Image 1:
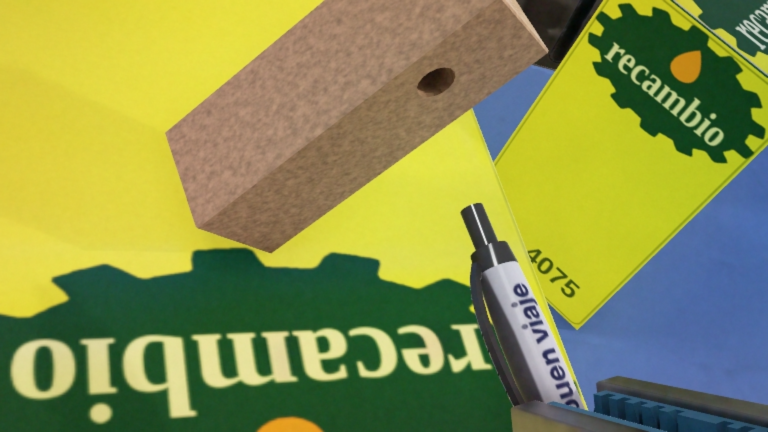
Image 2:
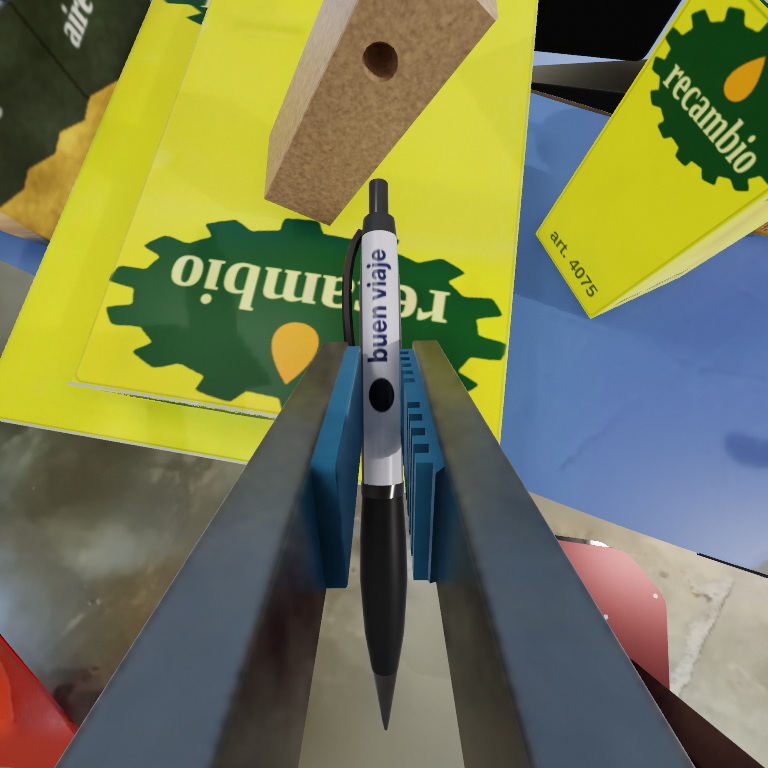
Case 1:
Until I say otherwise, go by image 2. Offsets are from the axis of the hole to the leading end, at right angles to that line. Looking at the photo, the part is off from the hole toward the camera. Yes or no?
No
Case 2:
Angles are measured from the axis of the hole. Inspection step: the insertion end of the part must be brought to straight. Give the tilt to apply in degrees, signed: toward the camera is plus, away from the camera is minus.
-8°
